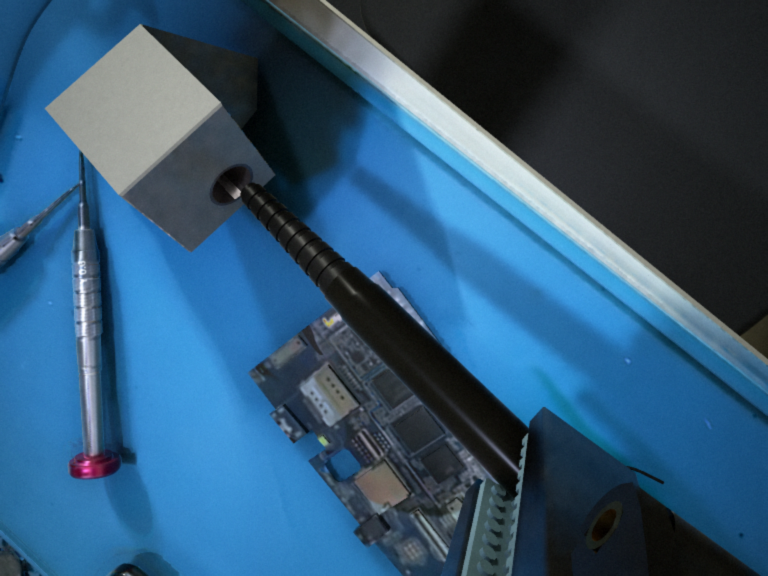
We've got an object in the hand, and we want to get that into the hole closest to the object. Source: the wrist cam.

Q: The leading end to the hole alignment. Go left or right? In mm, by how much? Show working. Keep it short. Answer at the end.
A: Leading end at [248, 190], hole at [231, 184]
Gap along the axis ≈ 2.7 mm
Pushed straight in, it lands at [241, 183]
Its miss has a component of 8.1 px right
Scale that way ≈ 3.96 px/mm
Offset = 8.1 / 3.96 = 2.0 mm
=> left, 2.0 mm
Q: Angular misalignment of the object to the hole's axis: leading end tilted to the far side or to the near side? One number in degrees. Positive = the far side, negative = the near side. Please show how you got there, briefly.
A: Leading end at [248, 190]
50 mm back along its center line: [381, 323]
If it were straight, that would be at [376, 321]
The difference has a component of 5.4 px to the far side
At about 1.61 px/mm, that's 5.4 / 1.61 = 3.4 mm
Its tail end leans asin(3.4 / 50) = 4° that way, so its leading end points to the near side
=> -4
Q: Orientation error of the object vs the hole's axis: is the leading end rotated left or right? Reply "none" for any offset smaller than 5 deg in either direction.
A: none
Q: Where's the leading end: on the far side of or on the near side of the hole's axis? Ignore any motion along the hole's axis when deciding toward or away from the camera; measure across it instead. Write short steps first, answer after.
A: Leading end at [248, 190], hole at [231, 184]
Gap along the axis ≈ 2.7 mm
Pushed straight in, it lands at [241, 183]
Its miss has a component of 6.0 px to the far side
Scale that way ≈ 2.42 px/mm
Offset = 6.0 / 2.42 = 2.5 mm
=> far side
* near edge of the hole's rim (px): [221, 174]
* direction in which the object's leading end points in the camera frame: [-0.68, -0.66, 0.33]
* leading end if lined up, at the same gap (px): [237, 191]
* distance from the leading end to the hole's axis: 3.2 mm
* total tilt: 4 deg
